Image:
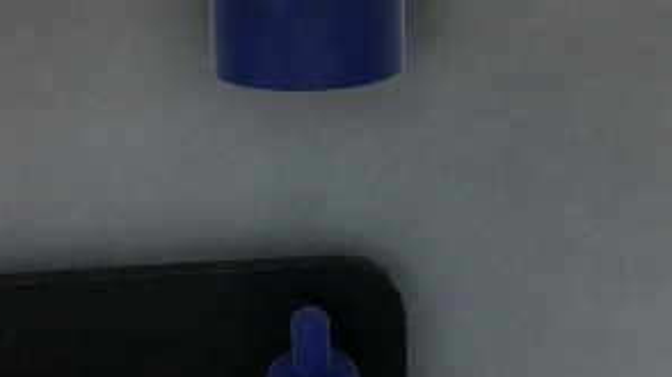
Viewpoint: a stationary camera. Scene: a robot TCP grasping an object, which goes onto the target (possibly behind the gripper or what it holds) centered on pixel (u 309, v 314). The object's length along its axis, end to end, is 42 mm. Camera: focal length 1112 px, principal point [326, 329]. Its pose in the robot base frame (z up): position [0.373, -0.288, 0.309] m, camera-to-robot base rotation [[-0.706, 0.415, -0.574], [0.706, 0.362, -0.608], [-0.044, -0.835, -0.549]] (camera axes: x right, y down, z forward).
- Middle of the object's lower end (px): [309, 65]
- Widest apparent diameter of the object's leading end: 192 px
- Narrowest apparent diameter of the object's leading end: 48 px
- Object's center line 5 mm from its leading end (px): [307, 14]
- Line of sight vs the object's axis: 76°
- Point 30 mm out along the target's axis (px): [293, 64]
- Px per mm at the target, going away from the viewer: 4.6
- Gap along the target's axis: 30.7 mm
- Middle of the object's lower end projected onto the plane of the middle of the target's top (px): [323, 325]
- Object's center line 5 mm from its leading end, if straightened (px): [306, 15]
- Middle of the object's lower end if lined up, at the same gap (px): [293, 58]
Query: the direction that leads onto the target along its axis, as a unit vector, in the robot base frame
[0.00, 0.00, -1.00]
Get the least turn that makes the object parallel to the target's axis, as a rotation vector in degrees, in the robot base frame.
[-3, 5, 0]
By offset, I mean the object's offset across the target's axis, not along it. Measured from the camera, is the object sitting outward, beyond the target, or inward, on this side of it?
Inward
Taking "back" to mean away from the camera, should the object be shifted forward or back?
back
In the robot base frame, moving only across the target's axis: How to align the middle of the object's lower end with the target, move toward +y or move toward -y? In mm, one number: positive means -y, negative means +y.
2.8
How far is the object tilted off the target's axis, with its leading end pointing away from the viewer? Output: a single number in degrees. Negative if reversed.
-6
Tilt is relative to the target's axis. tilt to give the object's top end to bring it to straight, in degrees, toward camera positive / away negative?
+6°
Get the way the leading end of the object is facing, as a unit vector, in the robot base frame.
[0.09, 0.06, -0.99]
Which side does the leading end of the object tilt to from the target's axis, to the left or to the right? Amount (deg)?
Left, 1°
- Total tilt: 6°
